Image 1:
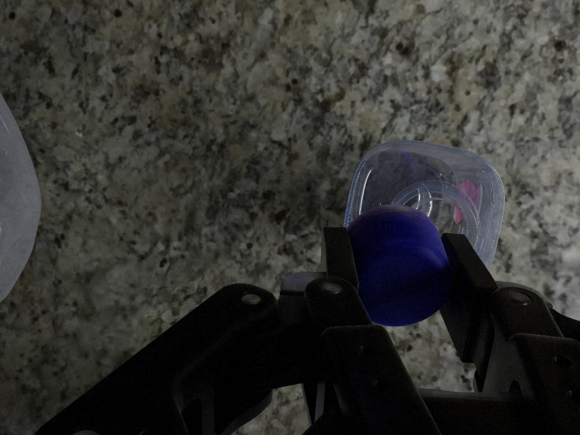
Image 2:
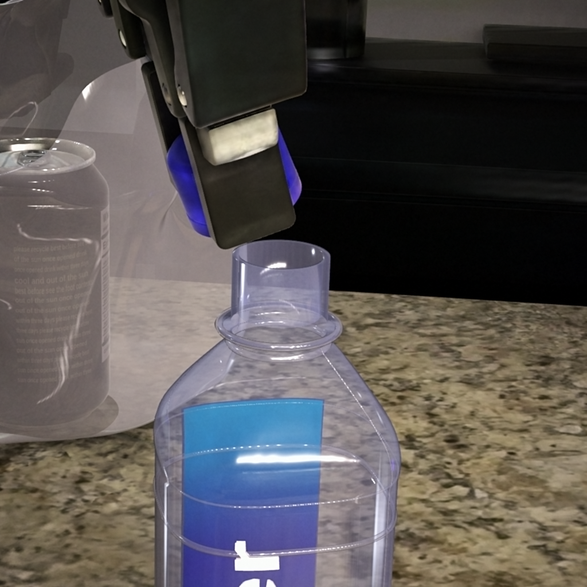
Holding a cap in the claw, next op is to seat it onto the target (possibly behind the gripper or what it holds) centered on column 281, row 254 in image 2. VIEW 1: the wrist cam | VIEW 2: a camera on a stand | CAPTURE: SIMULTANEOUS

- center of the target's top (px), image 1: [439, 233]
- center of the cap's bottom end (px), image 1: [389, 247]
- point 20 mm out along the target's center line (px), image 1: [449, 241]
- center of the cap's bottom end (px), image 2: [246, 203]
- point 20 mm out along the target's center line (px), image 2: [283, 179]
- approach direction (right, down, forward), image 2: [-0.04, 0.94, 0.35]
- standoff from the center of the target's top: 9.1 mm
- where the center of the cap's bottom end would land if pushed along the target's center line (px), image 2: [245, 236]
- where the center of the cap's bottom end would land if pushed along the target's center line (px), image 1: [388, 243]
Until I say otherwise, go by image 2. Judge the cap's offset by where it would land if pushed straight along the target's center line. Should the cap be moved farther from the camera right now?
No
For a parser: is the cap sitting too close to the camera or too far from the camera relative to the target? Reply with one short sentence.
It is too far from the camera.
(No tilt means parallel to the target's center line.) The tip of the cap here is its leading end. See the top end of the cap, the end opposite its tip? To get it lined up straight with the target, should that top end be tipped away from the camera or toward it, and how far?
Away from the camera, 14.3 degrees.
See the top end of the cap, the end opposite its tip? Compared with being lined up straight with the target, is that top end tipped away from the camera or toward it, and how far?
Toward the camera, 14.3 degrees.
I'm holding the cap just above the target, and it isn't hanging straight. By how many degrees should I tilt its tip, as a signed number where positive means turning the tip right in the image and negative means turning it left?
-20.6°
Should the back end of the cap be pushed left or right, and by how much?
Right, 20.6°
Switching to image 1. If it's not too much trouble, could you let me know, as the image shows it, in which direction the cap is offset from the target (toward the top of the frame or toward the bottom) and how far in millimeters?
Toward the bottom of the frame, 3.6 mm
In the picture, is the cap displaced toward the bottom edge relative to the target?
Yes
